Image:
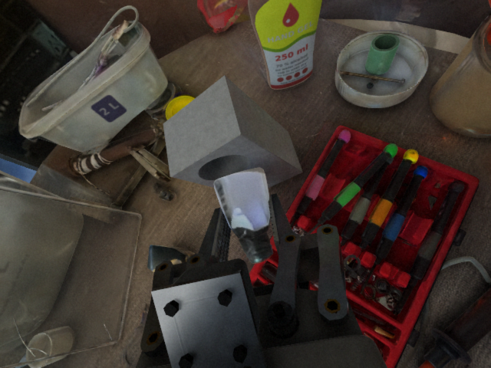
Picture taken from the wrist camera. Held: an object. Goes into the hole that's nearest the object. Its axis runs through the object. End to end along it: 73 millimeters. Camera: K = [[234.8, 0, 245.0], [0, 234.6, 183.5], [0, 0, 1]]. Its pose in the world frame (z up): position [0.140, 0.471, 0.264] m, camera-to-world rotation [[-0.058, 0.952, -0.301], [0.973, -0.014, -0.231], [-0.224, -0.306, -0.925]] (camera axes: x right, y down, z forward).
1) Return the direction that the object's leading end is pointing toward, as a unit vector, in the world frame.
[-0.91, -0.26, 0.33]

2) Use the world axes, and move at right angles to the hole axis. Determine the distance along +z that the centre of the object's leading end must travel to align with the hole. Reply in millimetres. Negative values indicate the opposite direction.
1.5

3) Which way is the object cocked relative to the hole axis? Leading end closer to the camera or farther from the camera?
closer

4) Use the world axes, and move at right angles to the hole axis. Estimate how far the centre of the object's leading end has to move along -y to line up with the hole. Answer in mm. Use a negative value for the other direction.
9.1

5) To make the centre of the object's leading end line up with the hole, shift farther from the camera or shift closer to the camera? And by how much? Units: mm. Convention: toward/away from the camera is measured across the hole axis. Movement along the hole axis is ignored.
farther, 0.3 mm

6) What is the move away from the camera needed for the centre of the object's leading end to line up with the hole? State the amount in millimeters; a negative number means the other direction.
0.3

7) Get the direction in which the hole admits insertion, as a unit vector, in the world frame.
[-0.95, -0.30, 0.00]

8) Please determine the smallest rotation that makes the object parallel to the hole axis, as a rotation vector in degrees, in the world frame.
[6, -19, 1]

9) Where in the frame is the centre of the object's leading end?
[237, 174]

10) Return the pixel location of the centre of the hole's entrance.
[224, 168]

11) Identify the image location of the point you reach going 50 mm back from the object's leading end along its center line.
[254, 233]

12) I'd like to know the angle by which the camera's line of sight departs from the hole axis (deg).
64 deg

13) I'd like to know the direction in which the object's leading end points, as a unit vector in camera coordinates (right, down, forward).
[-0.27, -0.96, 0.02]

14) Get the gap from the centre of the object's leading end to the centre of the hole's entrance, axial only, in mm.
7.7 mm

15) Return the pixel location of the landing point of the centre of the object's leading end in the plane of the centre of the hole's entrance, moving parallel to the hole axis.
[235, 165]
